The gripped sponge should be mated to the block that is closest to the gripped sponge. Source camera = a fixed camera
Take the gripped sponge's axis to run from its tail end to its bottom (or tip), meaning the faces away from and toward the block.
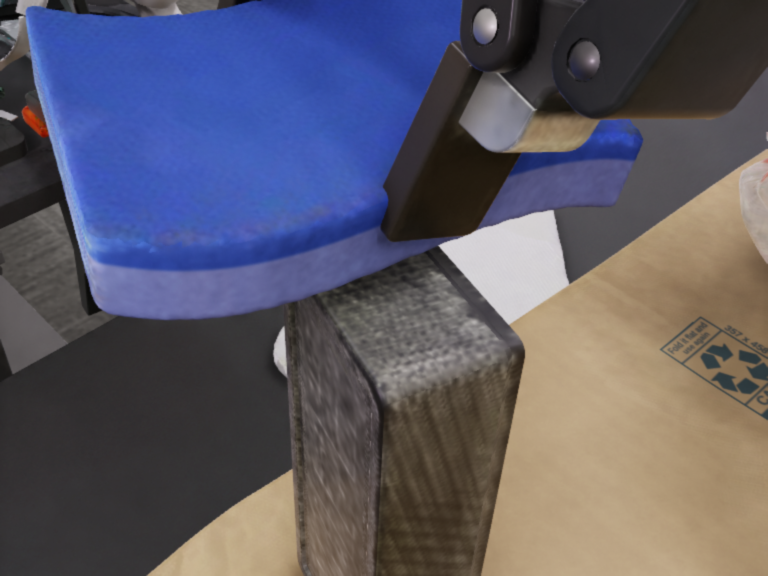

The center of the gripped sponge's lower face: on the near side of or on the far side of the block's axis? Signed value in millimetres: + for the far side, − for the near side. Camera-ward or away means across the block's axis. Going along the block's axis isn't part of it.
+28.3

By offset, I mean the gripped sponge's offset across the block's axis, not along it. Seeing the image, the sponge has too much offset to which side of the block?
The left

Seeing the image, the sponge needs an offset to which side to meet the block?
The right

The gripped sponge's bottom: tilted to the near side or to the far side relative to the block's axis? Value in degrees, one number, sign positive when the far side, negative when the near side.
+5

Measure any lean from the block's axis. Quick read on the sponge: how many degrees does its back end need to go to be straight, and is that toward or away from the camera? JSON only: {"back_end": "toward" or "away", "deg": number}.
{"back_end": "away", "deg": 5}

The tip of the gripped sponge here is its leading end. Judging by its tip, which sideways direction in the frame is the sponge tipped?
Left
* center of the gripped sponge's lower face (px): x=334, y=156
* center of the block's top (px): x=395, y=288
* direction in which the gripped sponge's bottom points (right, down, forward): [-0.17, 0.68, 0.71]
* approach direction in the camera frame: [-0.04, 0.75, 0.66]
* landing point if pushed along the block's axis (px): x=334, y=202
